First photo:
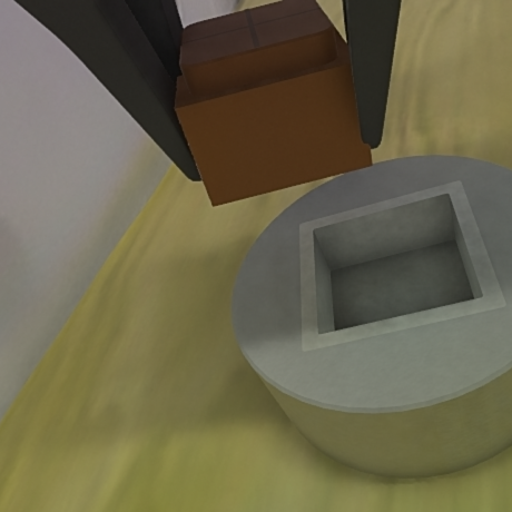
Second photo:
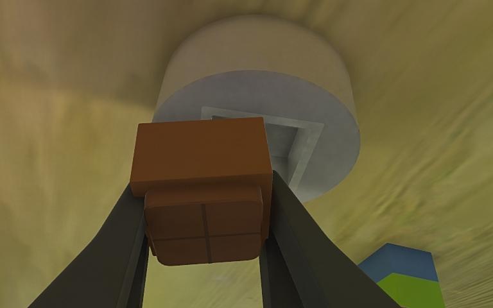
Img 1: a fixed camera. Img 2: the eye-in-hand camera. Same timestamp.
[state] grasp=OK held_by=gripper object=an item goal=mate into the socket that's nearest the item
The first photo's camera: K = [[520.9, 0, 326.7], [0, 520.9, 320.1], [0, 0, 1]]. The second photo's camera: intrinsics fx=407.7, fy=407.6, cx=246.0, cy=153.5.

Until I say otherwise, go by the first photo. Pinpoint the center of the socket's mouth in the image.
(387, 259)
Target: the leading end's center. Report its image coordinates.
(283, 150)
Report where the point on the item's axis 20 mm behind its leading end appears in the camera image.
(257, 50)
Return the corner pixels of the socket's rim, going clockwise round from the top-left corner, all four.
(312, 229), (448, 192), (483, 297), (318, 334)
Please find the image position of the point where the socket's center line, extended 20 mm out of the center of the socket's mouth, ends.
(366, 183)
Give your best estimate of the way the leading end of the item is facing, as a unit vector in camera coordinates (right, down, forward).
[0.18, 0.70, 0.69]
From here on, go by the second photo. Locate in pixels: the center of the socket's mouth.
(253, 154)
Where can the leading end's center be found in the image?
(205, 162)
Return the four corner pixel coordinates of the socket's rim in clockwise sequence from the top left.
(211, 115), (311, 129), (288, 186), (204, 175)
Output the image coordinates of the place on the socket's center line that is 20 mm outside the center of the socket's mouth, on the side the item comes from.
(251, 201)
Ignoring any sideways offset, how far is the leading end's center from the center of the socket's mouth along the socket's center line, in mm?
21 mm
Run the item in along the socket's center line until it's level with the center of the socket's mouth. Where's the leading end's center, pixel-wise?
(213, 110)
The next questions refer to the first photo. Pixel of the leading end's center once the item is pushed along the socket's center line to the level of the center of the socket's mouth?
(313, 223)
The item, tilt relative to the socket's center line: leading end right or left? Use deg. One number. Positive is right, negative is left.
-7
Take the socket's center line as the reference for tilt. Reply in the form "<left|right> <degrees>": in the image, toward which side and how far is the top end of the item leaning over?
right 7
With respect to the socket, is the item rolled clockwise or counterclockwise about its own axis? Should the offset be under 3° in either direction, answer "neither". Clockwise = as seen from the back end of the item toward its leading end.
counterclockwise
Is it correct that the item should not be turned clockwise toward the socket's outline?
No
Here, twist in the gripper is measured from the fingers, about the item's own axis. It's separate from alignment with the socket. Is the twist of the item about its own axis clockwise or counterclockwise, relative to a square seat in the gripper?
counterclockwise
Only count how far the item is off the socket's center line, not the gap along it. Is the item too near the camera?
No
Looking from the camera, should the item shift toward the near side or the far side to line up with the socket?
Near side
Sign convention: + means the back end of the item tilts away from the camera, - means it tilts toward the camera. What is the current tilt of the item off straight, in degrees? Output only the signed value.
+4
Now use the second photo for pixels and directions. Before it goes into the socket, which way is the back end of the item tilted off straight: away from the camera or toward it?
The back end is tilted 5° toward the camera.
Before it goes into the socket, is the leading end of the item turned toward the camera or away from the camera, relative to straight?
away
